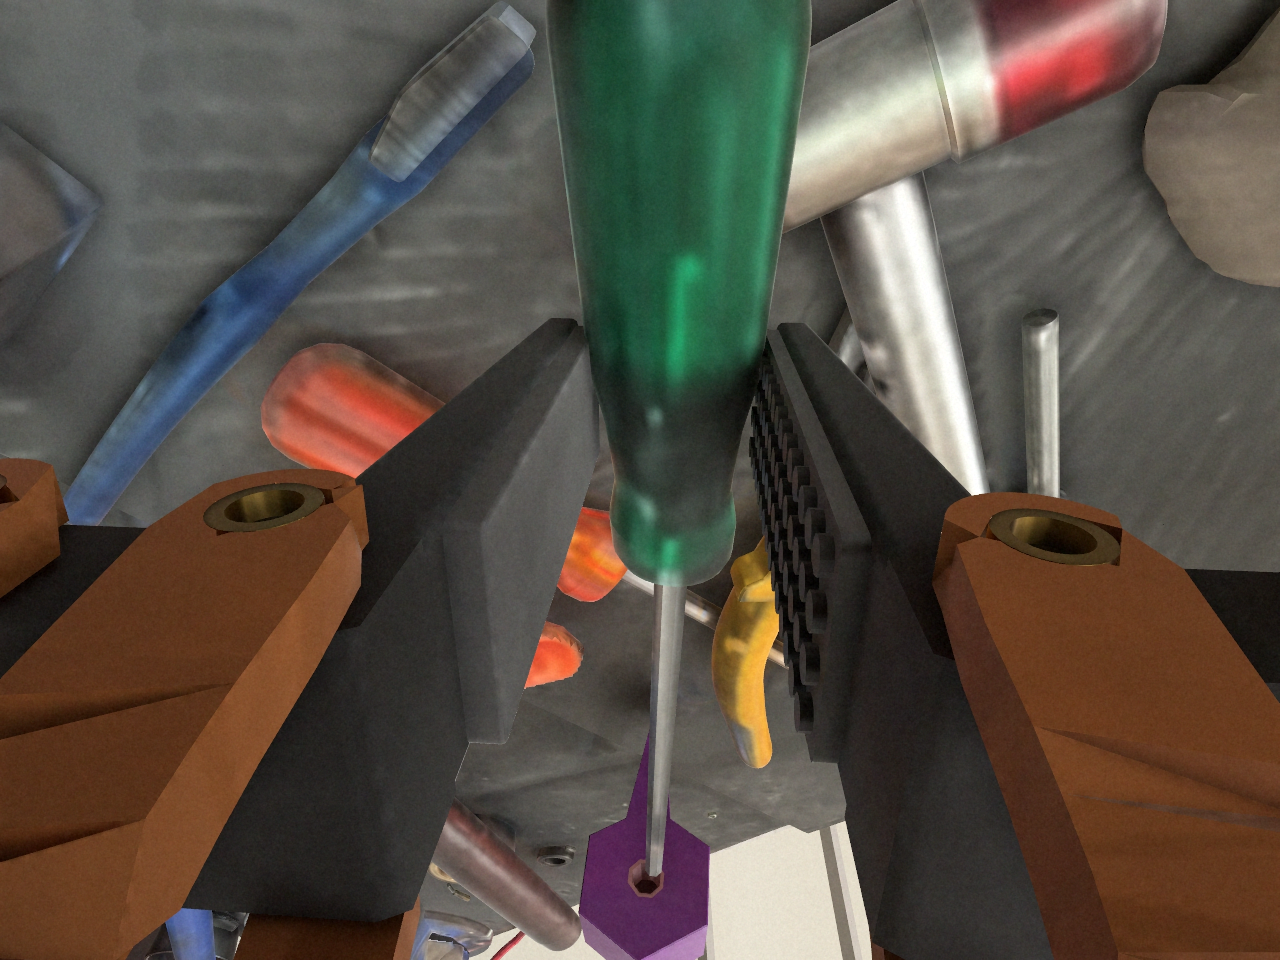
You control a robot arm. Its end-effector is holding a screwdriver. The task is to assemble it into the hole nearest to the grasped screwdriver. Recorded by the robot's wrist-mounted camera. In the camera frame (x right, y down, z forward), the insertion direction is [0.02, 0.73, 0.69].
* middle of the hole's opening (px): [645, 878]
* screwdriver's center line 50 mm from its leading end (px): [654, 784]
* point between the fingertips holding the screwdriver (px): [674, 396]
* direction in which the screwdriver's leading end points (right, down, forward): [0.01, 0.77, 0.64]
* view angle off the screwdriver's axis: 22 deg
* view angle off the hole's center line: 18 deg
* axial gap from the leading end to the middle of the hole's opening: 22.3 mm
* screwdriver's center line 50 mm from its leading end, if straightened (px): [652, 796]
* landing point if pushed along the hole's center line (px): [654, 894]
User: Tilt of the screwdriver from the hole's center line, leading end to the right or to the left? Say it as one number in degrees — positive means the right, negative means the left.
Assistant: -1
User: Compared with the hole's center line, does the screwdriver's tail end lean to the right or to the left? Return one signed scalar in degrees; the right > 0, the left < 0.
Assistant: +1
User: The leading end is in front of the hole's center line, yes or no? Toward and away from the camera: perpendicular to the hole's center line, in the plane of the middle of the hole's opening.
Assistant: yes
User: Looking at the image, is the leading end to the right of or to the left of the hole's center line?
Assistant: right
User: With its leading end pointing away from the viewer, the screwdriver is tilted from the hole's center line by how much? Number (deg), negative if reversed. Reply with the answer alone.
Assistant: -3
